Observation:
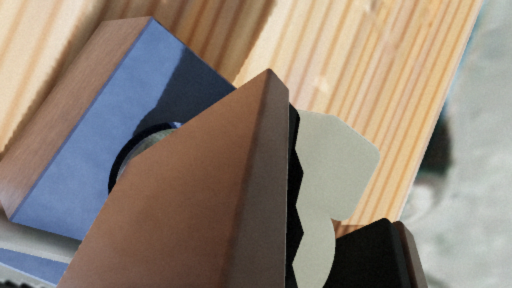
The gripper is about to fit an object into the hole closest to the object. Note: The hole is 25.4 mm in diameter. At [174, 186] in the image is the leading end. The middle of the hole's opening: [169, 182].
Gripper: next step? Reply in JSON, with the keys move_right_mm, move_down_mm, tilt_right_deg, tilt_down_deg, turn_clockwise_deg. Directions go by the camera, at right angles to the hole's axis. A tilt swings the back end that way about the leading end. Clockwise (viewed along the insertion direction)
{"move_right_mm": 0.2, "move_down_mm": 0.0, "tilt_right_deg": 3, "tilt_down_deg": 1, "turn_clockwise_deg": 0}
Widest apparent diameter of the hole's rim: 123 px
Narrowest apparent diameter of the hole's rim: 108 px
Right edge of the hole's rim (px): [222, 173]
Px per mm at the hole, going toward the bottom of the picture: 4.6
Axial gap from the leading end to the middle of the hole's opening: 3.5 mm
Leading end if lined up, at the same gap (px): [175, 186]
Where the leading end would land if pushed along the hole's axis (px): [168, 182]
